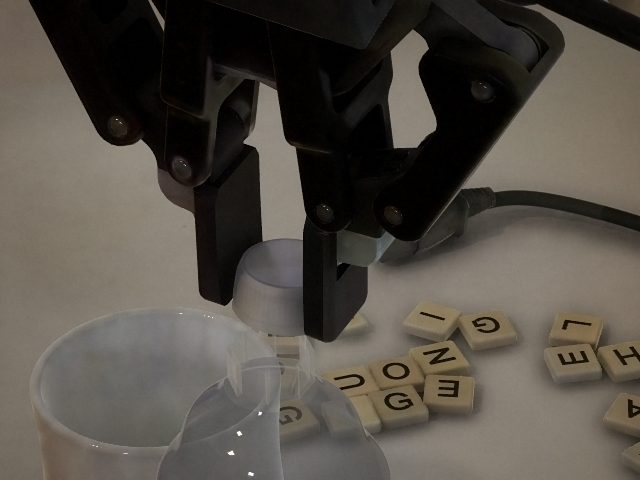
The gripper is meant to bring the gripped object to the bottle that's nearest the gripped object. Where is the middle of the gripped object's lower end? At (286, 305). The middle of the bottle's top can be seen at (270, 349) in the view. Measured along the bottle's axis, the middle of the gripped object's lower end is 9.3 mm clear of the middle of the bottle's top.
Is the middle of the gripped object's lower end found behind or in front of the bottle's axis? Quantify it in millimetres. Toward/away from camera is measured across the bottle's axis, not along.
Behind, 5.9 mm
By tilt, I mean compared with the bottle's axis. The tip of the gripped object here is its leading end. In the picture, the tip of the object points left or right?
left
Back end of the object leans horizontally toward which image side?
Right
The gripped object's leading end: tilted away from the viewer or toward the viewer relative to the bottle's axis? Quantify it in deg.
0°
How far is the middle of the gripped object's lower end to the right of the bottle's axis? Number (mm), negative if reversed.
4.6
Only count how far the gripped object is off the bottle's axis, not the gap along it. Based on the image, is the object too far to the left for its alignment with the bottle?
No
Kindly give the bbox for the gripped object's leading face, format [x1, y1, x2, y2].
[232, 276, 341, 336]
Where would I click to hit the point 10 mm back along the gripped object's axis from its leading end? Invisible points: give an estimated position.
(288, 273)
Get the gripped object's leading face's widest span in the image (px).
109 px
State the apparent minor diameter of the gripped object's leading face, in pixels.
60 px
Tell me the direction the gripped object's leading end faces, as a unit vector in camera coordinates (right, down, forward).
[-0.05, 0.85, 0.52]
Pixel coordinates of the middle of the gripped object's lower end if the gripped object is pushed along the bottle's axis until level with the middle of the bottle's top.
(287, 335)
